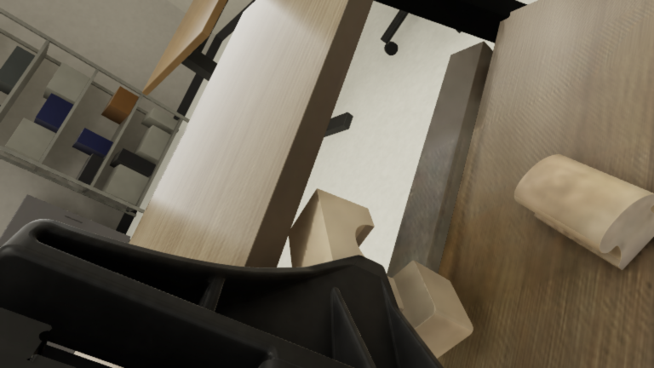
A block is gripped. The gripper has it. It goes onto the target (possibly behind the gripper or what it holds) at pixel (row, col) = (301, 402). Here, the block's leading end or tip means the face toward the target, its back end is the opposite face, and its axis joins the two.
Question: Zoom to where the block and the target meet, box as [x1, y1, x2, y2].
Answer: [280, 168, 480, 368]
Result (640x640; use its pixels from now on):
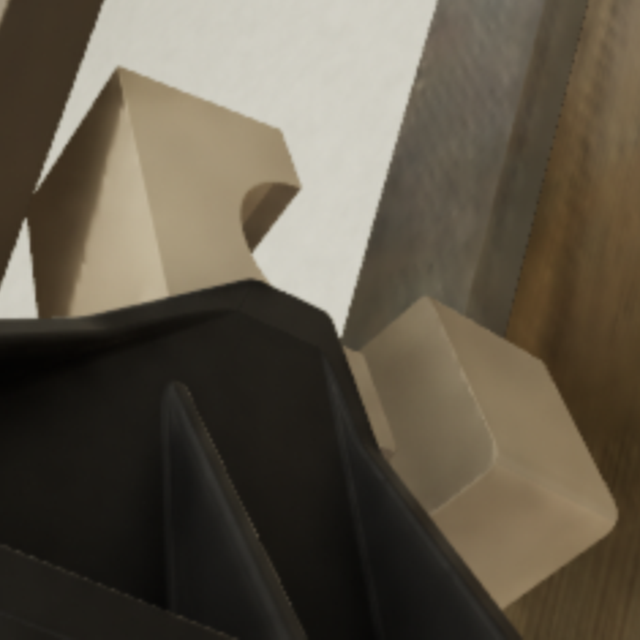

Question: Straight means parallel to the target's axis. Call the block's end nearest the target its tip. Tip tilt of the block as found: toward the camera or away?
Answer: As found, the tip is tilted 9° toward the camera.

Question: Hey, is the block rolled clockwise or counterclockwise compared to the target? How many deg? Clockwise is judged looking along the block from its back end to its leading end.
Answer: 0°

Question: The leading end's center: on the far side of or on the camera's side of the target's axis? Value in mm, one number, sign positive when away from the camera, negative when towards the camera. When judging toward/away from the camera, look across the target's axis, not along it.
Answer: 3.6

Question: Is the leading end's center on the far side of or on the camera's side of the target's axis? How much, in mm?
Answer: 3.6 mm to the far side

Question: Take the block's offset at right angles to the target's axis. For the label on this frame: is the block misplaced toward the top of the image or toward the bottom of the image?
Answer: Top

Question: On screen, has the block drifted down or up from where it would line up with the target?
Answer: Up

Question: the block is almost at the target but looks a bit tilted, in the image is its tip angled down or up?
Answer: its tip is angled up.

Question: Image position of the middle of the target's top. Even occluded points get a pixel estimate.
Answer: [390, 428]

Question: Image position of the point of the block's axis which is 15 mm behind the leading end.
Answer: [182, 310]

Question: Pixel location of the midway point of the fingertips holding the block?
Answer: [213, 390]

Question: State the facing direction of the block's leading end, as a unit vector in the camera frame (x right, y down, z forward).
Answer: [0.86, 0.34, 0.38]

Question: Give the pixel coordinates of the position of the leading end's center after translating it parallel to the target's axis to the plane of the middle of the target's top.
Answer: [384, 396]

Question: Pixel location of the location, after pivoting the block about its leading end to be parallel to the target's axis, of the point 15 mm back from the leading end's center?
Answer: [196, 301]
